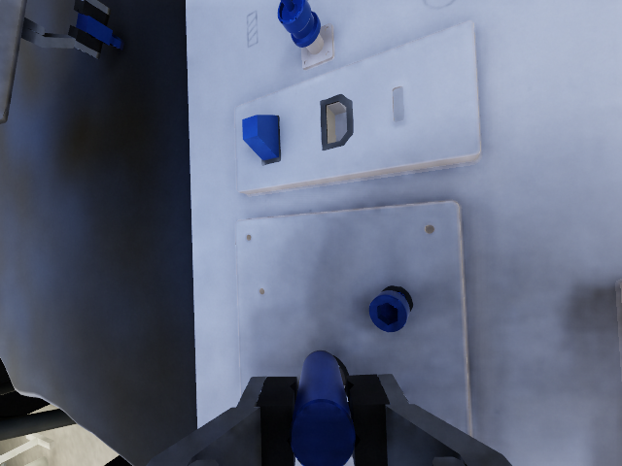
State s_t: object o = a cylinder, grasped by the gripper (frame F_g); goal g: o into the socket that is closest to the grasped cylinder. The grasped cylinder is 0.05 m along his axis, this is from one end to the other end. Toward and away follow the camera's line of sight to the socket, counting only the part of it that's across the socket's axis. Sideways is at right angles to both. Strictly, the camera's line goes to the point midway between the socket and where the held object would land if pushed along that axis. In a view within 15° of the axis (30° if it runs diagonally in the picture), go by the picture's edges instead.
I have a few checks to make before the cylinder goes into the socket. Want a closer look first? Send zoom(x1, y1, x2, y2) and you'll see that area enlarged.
zoom(140, 236, 370, 466)
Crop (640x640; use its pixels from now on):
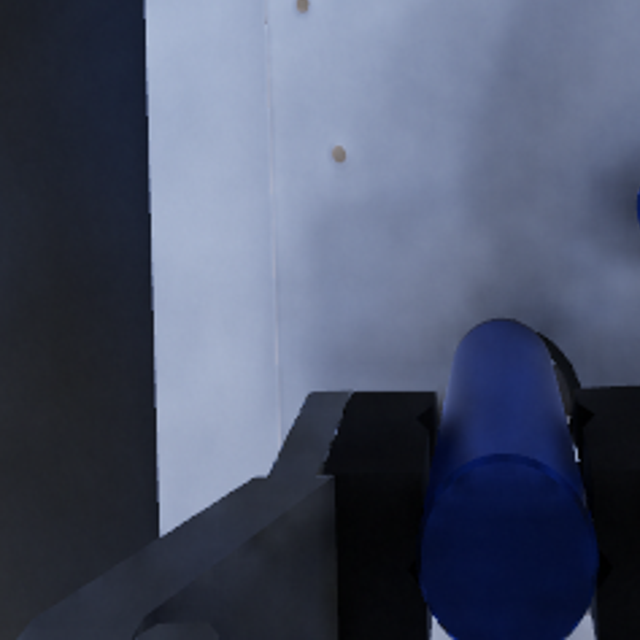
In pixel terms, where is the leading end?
(502, 372)
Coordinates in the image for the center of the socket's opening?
(522, 392)
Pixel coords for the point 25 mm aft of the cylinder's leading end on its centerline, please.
(504, 438)
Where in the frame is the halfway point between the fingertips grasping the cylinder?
(506, 442)
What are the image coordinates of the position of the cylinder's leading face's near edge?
(531, 328)
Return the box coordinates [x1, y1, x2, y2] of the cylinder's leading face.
[451, 317, 553, 428]
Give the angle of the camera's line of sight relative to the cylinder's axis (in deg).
17
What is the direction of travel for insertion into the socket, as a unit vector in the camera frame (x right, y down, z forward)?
[0.46, 0.00, 0.89]
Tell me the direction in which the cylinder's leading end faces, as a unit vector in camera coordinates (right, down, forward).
[0.03, 0.21, 0.98]
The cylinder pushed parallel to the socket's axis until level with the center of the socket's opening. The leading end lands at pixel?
(519, 352)
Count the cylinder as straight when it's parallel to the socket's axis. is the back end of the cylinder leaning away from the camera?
no
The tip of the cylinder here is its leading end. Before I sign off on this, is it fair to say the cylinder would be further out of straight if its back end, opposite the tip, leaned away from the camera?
No
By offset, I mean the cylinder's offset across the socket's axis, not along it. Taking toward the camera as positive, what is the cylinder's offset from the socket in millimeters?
5.0 mm
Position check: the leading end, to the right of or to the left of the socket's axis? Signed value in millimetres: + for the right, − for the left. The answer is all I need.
-4.4
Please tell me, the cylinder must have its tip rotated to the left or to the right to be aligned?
To the right.
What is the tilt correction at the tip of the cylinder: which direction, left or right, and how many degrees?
Right, 13°
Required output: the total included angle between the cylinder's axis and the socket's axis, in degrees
28
